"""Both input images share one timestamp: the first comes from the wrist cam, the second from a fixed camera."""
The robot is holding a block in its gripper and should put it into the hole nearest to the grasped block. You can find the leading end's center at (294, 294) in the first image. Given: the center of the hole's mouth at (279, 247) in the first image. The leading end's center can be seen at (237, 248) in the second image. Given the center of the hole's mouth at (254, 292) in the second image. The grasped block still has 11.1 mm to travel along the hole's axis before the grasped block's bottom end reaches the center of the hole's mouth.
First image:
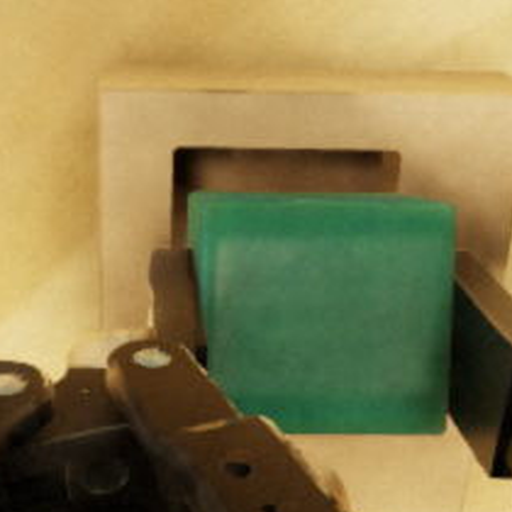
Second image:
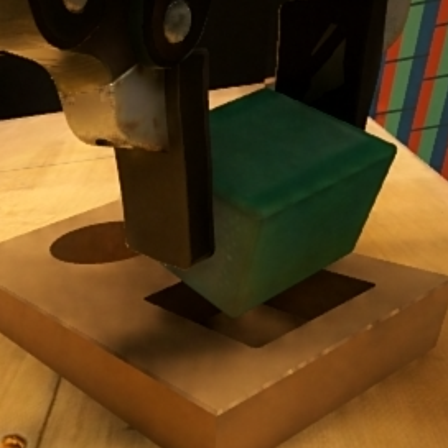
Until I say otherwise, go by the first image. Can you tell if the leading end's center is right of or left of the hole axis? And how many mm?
0.5 mm right
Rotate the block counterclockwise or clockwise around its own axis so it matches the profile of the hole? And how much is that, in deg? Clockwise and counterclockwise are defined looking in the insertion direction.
0 degrees
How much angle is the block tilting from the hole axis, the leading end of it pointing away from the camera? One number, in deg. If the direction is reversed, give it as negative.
15
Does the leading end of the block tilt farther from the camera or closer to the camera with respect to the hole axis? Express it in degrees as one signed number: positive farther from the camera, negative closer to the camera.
15
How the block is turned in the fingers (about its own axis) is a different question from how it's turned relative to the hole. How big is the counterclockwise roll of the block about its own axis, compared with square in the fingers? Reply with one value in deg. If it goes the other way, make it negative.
-1
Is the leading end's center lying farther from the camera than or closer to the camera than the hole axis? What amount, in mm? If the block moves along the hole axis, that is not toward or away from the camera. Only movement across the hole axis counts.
4.8 mm farther
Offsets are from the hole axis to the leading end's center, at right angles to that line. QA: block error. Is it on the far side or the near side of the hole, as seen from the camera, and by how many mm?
Far side, 4.8 mm
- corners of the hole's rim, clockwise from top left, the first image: (172, 146), (402, 150), (378, 341), (168, 336)
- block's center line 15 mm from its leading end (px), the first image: (312, 307)
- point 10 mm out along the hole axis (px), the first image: (285, 269)
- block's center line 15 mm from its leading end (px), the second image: (252, 191)
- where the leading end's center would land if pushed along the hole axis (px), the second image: (235, 289)
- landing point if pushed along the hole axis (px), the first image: (288, 269)
